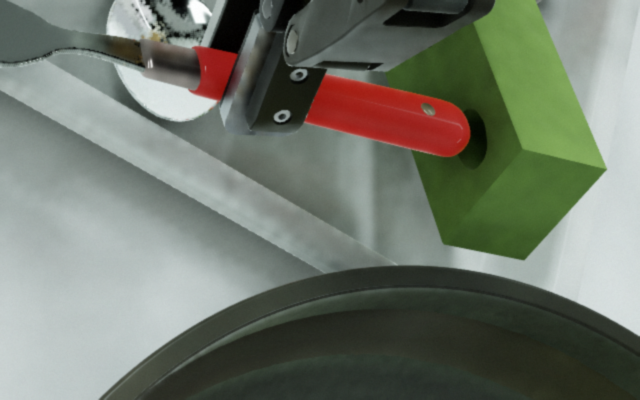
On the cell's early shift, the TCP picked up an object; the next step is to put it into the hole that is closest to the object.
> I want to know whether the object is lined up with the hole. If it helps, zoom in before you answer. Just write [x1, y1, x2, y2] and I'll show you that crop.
[270, 20, 510, 260]
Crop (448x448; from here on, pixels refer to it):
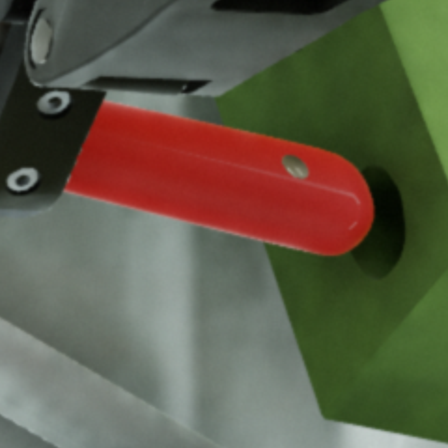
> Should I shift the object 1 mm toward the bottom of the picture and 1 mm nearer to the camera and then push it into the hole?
No. That move goes the wrong way. Move the object 1 mm toward the bottom of the picture and 1 mm further from the camera. Then push it straight in.
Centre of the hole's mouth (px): (374, 222)
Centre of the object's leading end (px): (364, 212)
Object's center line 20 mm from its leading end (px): (255, 185)
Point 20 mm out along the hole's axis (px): (266, 196)
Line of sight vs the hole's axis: 55°
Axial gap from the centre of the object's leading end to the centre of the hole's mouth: 3 mm
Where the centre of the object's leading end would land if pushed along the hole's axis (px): (382, 216)
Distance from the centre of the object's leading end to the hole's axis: 2 mm
